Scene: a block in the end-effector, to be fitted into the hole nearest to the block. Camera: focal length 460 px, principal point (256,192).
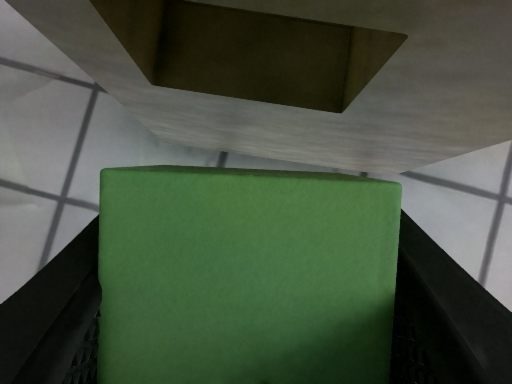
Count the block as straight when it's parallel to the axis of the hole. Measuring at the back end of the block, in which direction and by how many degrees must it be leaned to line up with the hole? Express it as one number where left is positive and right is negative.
+5.8°
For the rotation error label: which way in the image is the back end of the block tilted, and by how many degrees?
Right, 5.8°
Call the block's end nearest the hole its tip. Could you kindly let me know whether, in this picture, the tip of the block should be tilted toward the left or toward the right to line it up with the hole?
The tip should be tilted toward the right.
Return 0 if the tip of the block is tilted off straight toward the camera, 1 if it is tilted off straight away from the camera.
0
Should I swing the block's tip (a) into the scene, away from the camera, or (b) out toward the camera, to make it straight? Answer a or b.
a
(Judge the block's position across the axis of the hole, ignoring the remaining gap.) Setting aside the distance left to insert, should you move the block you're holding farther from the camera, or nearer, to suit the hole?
Nearer
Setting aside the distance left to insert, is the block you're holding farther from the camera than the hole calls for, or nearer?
Farther
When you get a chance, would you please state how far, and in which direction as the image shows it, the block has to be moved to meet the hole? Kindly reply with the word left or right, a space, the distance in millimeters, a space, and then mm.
left 2.9 mm
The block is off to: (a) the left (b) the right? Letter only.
b
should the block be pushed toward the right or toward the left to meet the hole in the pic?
toward the left
